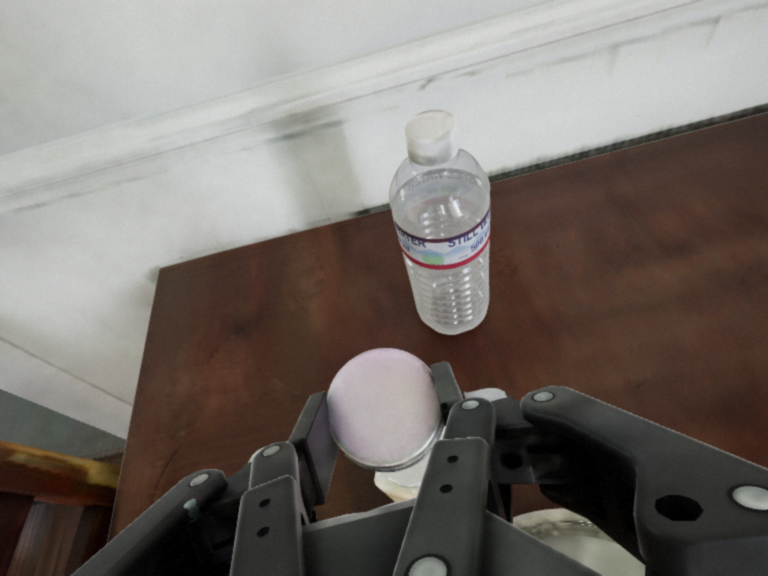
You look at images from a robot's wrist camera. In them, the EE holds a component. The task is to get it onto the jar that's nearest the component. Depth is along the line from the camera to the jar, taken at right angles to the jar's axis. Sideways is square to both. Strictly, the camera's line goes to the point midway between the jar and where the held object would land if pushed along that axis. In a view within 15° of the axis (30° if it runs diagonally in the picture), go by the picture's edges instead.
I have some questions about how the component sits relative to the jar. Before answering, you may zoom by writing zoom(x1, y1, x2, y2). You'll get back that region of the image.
zoom(260, 286, 550, 576)
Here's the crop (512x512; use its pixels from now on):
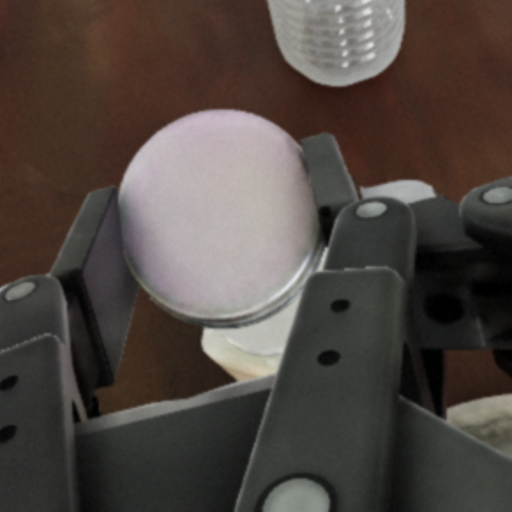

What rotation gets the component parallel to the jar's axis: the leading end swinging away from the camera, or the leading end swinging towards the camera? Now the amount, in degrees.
Towards, 6.6°

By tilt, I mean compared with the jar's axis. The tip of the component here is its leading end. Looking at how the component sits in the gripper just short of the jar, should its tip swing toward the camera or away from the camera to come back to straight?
Its tip should swing 6.6° toward the camera.

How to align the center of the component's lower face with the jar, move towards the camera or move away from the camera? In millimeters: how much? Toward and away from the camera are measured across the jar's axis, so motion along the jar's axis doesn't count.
Away, 7.7 mm
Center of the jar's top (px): (262, 281)
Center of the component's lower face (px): (224, 218)
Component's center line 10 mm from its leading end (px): (216, 207)
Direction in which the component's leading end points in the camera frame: [0.17, 0.46, 0.87]
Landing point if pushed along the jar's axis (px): (273, 304)
